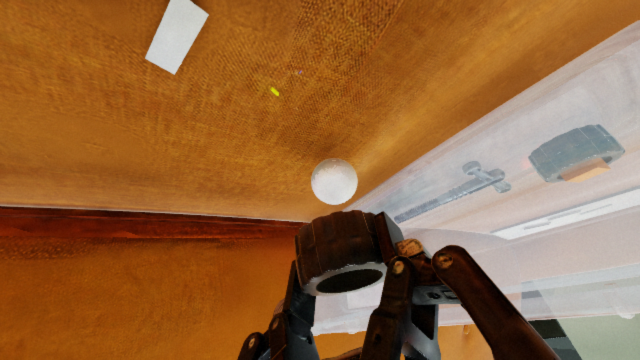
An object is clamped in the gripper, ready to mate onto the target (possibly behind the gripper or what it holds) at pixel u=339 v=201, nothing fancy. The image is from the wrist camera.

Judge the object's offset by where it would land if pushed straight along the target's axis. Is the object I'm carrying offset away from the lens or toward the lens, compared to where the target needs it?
It's offset toward the lens.
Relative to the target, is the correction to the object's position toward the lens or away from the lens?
Away from the lens
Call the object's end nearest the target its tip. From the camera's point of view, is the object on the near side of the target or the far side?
The near side.
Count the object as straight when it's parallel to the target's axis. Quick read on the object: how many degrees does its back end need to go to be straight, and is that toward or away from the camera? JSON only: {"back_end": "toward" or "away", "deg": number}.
{"back_end": "away", "deg": 8}
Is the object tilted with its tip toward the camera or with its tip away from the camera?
It's tilted 8° with its tip away from the camera.
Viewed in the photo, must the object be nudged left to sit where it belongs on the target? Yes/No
No
